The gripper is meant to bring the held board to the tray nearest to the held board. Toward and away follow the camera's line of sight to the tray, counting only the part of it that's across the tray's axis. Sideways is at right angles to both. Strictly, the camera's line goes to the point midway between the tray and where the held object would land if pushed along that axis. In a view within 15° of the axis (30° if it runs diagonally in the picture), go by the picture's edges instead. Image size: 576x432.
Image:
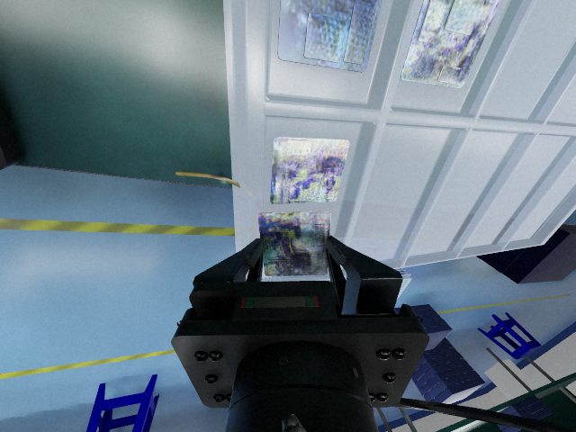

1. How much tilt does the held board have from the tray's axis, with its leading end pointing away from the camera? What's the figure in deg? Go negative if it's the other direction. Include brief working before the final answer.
Leading end at (295, 246)
10 mm back along its center line: (295, 253)
If it were straight, that would be at (298, 253)
The difference has a component of 1.6 px nearer to the camera
At about 0.87 px/mm, that's 1.6 / 0.87 = 1.8 mm
Its rear end leans asin(1.8 / 10) = 10° that way, so its leading end points further from the camera
=> 10

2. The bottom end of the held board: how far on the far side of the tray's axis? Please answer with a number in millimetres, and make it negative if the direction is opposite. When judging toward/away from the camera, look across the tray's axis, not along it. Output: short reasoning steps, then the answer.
Leading end at (295, 246), tray at (309, 219)
Gap along the axis ≈ 17.7 mm
Pushed straight in, it lands at (289, 234)
Its miss has a component of 2.8 px further from the camera
Scale that way ≈ 0.84 px/mm
Offset = 2.8 / 0.84 = 3.3 mm
=> 3.3

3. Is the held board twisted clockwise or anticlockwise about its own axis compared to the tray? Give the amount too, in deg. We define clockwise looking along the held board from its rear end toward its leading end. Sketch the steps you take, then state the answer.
Across its leading end, its midline runs from (261, 246) to (329, 245)
Matched to the tray, that would run from (261, 243) to (328, 248)
So it's rolled about 7° anticlockwise
=> Anticlockwise, 7 deg

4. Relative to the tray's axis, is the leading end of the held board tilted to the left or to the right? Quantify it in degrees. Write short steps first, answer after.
Leading end at (295, 246)
10 mm back along its center line: (295, 253)
If it were straight, that would be at (298, 253)
The difference has a component of 2.7 px to the left
At about 1.22 px/mm, that's 2.7 / 1.22 = 2.2 mm
Its rear end leans asin(2.2 / 10) = 13° that way, so its leading end points to the right
=> Right, 13 deg
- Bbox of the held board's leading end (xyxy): [257, 210, 331, 275]
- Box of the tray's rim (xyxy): [259, 113, 378, 290]
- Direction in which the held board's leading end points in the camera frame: [0.02, -0.47, 0.88]
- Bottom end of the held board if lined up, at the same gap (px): (316, 230)
